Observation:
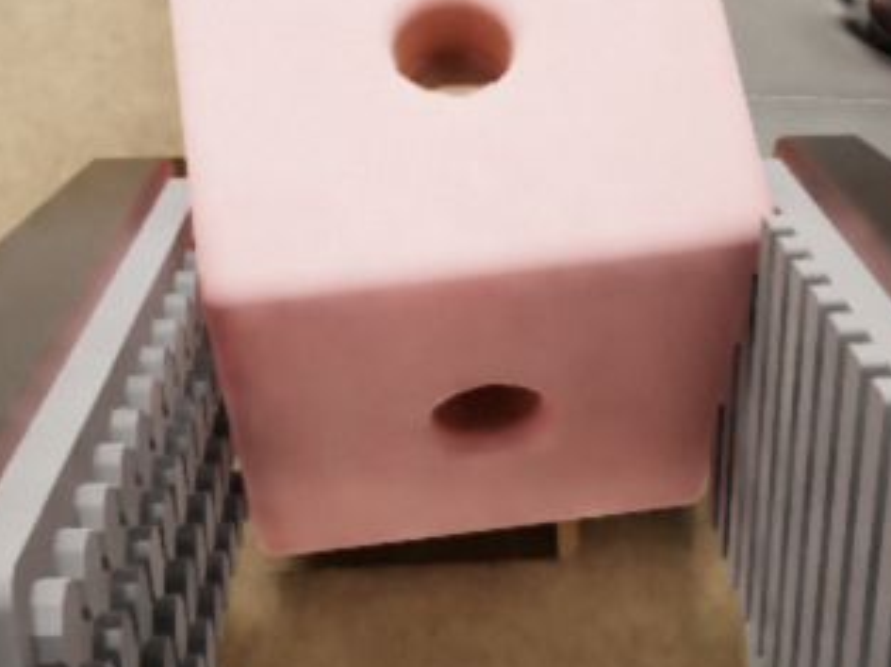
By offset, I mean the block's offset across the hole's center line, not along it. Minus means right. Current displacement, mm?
-7.0 mm
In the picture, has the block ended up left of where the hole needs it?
No
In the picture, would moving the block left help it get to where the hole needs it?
Yes
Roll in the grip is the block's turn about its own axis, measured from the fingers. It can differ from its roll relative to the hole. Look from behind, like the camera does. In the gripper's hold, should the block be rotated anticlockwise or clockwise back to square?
It should be rotated clockwise by 7 degrees.
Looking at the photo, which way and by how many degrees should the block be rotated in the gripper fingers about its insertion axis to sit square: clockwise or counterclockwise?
clockwise, 7°
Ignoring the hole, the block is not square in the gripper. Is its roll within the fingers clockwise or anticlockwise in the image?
Anticlockwise
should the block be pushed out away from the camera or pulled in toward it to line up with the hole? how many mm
pushed out away from the camera, 0.9 mm
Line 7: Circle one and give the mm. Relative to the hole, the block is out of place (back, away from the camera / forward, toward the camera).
Forward, toward the camera, 0.9 mm
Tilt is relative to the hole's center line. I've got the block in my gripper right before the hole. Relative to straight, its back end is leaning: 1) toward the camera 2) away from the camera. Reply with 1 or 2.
2
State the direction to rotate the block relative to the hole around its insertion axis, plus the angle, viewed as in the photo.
clockwise, 5°
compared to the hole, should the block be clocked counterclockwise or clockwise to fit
clockwise
